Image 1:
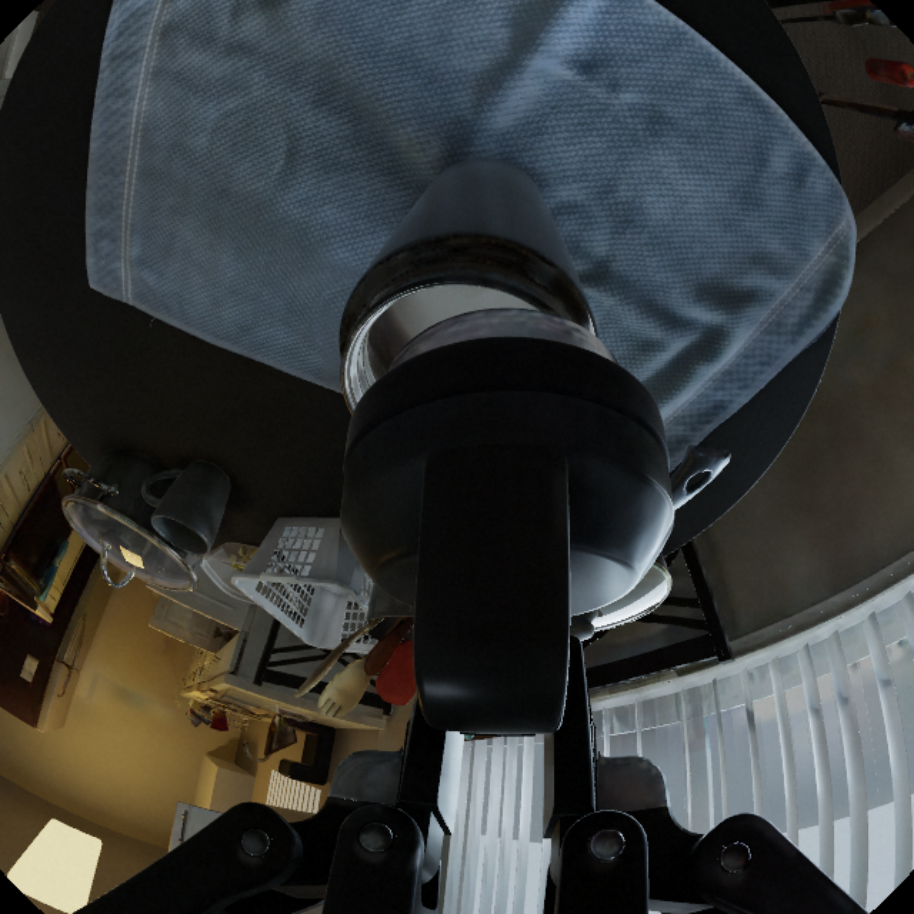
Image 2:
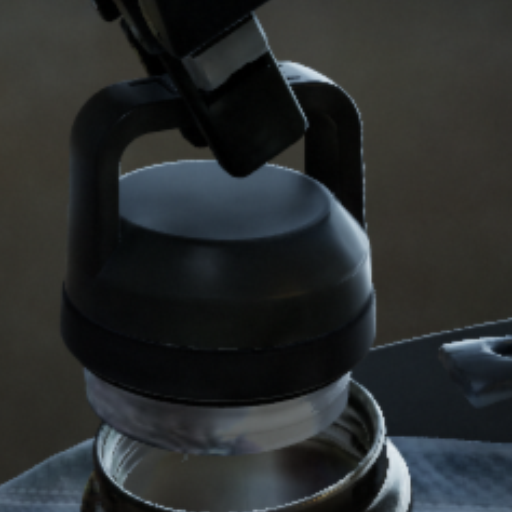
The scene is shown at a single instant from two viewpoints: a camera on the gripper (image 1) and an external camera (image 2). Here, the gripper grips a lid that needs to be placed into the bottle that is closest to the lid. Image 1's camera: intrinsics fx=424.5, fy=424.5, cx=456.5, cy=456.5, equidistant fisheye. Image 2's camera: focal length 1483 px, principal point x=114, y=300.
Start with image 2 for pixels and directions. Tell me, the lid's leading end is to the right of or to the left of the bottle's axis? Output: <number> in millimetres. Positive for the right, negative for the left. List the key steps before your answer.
Leading end at x=216, y=387, bottle at x=236, y=429
Gap along the axis ≈ 6.0 mm
Pushed straight in, it lands at x=218, y=407
Its miss has a component of 15.1 px to the left
Scale that way ≈ 3.91 px/mm
Offset = 15.1 / 3.91 = 3.9 mm
Answer: -3.9
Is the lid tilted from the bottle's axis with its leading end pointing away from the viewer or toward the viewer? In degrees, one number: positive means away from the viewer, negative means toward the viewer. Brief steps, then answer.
Leading end at x=216, y=387
50 mm back along its center line: x=217, y=206
If it were straight, that would be at x=194, y=211
The difference has a component of 3.6 px away from the viewer
At about 1.7 px/mm, that's 3.6 / 1.7 = 2.1 mm
Its back end leans asin(2.1 / 50) = 2° that way, so its leading end points toward the viewer
Answer: -2
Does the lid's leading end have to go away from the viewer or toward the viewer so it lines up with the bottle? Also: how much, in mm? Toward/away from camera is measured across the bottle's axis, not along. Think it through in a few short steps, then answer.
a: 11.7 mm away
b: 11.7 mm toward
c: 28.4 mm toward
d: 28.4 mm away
Image 2: leading end at x=216, y=387, bottle at x=236, y=429
Image 1: leading end at x=505, y=408, bottle at x=462, y=396
Let g be the gap along the axis, d the offset away from image 2's camera, and s the offset to the right in image 2
s ≈ -3.9 mm
In image 2 it looks 11.4 mm out along the axis: 0.84 g + 0.54 d = 11.4
In image 1 it looks 12.1 mm across the axis (right is positive): 0.99 d - 0.13 s = 12.1
Solving: g = 6.0 mm, d = 11.7 mm
Answer: b
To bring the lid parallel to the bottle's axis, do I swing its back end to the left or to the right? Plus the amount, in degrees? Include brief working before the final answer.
Leading end at x=216, y=387
50 mm back along its center line: x=217, y=206
If it were straight, that would be at x=194, y=211
The difference has a component of 23.7 px to the right
At about 4.12 px/mm, that's 23.7 / 4.12 = 5.8 mm
Its back end leans asin(5.8 / 50) = 7° that way, so its leading end points to the left
Answer: Left, 7°
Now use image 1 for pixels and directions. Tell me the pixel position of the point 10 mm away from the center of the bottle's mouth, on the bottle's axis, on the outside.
x=460, y=419
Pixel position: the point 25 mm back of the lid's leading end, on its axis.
x=506, y=484
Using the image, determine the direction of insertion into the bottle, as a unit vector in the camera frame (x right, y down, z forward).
[0.08, -0.73, 0.68]
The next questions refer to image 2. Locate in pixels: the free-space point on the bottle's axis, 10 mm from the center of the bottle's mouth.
x=232, y=396
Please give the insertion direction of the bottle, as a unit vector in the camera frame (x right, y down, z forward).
[0.14, 0.88, 0.46]
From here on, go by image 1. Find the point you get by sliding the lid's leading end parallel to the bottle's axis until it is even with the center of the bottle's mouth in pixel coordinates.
x=505, y=395
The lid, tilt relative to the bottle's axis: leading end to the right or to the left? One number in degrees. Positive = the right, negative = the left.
-1
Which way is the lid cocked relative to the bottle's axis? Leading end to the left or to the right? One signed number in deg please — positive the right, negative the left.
-1
